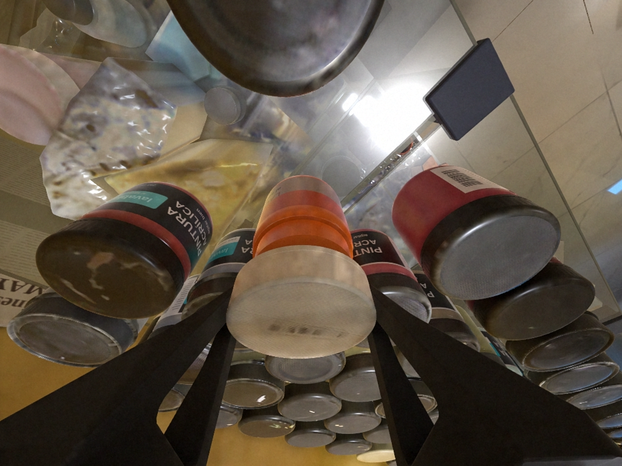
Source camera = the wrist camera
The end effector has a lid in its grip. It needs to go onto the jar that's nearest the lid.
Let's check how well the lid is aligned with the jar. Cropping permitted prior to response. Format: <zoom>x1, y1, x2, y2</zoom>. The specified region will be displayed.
<zoom>170, 180, 350, 360</zoom>
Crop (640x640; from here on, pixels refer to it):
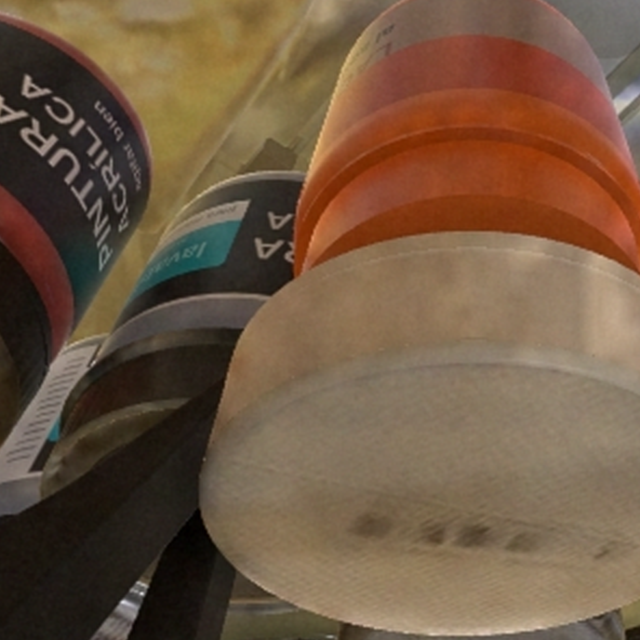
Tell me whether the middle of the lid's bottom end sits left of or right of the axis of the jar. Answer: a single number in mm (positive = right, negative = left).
-0.6
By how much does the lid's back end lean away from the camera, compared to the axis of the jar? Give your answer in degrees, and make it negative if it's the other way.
5
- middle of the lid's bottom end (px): (470, 406)
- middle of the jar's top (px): (474, 345)
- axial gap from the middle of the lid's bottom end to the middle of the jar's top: 11.7 mm
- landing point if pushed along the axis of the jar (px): (470, 344)
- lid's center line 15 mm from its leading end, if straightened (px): (470, 503)
